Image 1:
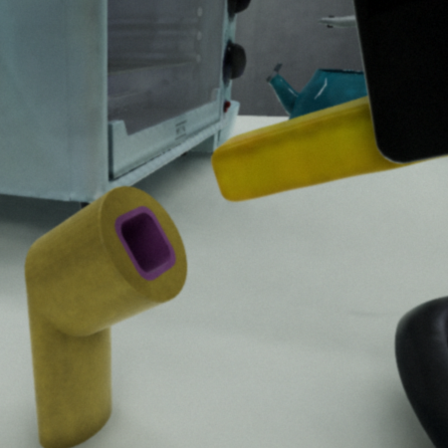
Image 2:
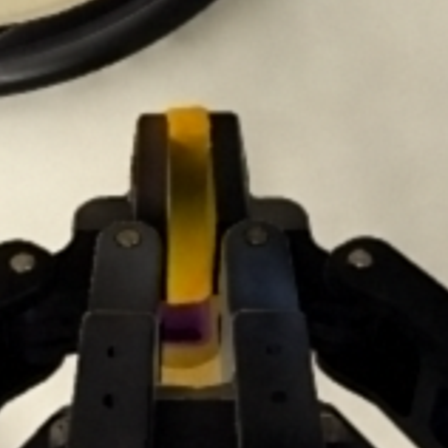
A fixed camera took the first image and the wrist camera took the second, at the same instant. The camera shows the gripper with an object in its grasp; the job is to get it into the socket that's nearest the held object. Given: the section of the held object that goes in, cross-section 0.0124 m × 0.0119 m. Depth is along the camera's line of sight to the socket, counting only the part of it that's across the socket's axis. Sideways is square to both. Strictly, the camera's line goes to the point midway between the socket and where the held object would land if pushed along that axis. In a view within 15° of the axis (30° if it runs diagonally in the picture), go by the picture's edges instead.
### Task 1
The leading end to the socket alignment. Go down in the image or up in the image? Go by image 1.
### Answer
Down

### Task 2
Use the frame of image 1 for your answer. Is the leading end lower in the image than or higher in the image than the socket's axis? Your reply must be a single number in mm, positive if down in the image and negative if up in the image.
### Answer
-5.1

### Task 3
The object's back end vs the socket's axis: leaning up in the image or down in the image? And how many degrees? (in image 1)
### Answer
Down, 15°

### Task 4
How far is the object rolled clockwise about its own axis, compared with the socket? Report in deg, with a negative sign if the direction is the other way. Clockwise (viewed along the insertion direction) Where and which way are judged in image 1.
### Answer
-7

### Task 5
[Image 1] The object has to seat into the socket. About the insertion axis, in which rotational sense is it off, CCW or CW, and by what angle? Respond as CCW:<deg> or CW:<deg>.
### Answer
CCW:7

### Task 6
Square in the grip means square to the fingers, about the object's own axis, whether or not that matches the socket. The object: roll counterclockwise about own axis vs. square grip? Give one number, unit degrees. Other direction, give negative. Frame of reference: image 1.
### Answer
9
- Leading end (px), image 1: (222, 172)
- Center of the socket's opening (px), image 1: (146, 242)
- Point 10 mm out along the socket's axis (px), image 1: (178, 224)
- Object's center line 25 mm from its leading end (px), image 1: (348, 139)
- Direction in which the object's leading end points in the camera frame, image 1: [-0.77, 0.09, 0.63]
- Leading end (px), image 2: (183, 290)
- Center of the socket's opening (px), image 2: (179, 319)
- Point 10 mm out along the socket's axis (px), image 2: (180, 301)
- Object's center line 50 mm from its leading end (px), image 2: (188, 130)
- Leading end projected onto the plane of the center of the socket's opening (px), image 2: (181, 336)
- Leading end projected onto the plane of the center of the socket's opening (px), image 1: (135, 223)

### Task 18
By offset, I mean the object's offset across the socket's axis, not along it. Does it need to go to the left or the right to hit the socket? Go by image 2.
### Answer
left

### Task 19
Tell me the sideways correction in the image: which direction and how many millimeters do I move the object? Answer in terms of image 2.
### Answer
Left, 0.8 mm

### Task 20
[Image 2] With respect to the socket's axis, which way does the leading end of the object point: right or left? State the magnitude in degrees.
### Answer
Right, 1°

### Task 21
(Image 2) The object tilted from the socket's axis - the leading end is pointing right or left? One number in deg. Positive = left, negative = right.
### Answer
-1

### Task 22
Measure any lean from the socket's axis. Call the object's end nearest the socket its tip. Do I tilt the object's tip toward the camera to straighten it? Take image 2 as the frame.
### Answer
No.

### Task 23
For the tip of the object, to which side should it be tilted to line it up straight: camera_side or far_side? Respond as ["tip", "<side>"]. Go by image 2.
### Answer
["tip", "far_side"]
